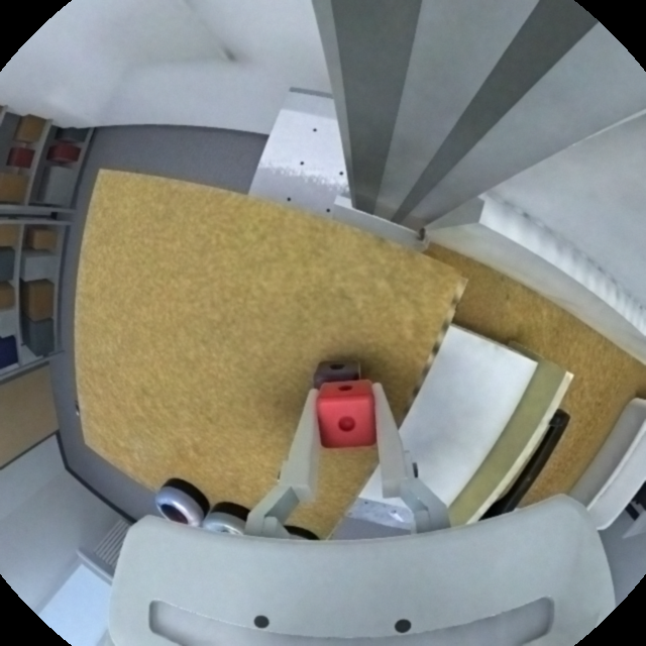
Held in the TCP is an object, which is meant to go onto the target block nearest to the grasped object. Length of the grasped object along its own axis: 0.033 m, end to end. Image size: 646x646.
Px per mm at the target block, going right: 1.4
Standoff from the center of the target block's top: 1.6 cm
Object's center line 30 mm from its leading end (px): (346, 422)
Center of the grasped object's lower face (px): (348, 403)
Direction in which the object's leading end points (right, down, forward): [0.11, -0.08, 0.99]
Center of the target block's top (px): (336, 396)

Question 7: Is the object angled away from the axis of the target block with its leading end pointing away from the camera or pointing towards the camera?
Away

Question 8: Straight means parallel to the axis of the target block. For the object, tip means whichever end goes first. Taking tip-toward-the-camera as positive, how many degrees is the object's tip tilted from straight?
-7 degrees
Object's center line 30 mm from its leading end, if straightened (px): (346, 427)

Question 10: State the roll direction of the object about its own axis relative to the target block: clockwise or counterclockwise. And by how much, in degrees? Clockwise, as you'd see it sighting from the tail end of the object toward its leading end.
Counterclockwise, 2°

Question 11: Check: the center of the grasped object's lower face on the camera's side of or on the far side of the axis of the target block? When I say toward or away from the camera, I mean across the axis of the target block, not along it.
Camera's side
